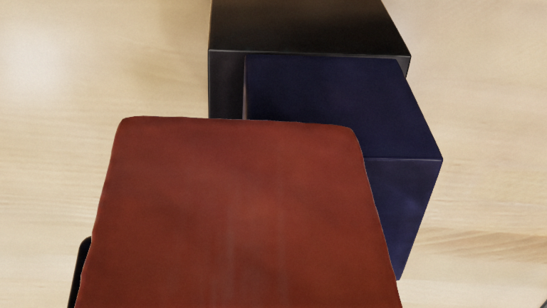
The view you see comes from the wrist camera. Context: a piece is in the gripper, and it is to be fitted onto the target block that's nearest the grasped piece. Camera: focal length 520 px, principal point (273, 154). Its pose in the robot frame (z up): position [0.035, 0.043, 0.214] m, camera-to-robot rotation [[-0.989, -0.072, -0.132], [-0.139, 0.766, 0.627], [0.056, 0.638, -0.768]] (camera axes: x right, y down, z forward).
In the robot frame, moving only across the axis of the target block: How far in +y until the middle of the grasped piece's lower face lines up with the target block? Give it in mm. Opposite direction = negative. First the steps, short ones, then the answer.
Move right ≈ 24.9 mm, along [-0.97, -0.23, 0.00]
Move away from the camera ≈ 18.9 mm, along [-0.23, 0.97, 0.00]
y: 24.9 × -0.23 + 18.9 × 0.97 = 12.6 mm
Final answer: 12.6
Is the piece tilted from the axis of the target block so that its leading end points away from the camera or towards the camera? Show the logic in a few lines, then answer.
If it were straight, the piece would be seen about 44° from end-on
It's seen about 48° from end-on
Its back end leans 48 - 44 = 4° away from the camera, so its leading end points towards the camera
Final answer: Towards
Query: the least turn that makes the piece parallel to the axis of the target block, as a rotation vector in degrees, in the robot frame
[4, 1, 0]
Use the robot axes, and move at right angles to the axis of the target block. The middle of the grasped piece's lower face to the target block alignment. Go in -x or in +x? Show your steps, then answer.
Move right ≈ 24.9 mm, along [-0.97, -0.23, 0.00]
Move away from the camera ≈ 18.9 mm, along [-0.23, 0.97, 0.00]
x: 24.9 × -0.97 + 18.9 × -0.23 = -28.5 mm
Final answer: -x
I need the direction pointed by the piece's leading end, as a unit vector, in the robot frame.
[0.01, -0.07, -1.00]
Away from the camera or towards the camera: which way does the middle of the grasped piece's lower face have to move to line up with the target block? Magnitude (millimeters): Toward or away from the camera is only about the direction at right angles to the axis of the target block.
18.9 mm away
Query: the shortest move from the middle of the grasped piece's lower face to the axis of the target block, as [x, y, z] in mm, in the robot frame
[-28.5, 12.8, 0.0]
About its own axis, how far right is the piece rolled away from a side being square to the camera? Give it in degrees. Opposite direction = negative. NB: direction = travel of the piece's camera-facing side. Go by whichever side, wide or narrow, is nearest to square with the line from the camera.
3
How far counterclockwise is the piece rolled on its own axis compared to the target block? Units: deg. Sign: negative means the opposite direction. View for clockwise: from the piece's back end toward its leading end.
-1
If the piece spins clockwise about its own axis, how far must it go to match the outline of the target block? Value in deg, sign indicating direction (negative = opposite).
-1
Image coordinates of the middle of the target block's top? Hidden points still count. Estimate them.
(334, 227)
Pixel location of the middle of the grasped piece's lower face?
(234, 197)
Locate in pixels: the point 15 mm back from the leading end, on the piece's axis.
(234, 247)
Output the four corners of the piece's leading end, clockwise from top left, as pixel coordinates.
(119, 112), (354, 121), (317, 258), (138, 256)
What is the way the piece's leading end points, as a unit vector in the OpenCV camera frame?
[-0.06, -0.69, 0.72]
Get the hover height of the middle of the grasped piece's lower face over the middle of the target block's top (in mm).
3.8
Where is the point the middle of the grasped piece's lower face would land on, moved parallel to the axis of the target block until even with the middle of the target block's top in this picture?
(234, 186)
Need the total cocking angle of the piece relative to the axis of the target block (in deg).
4
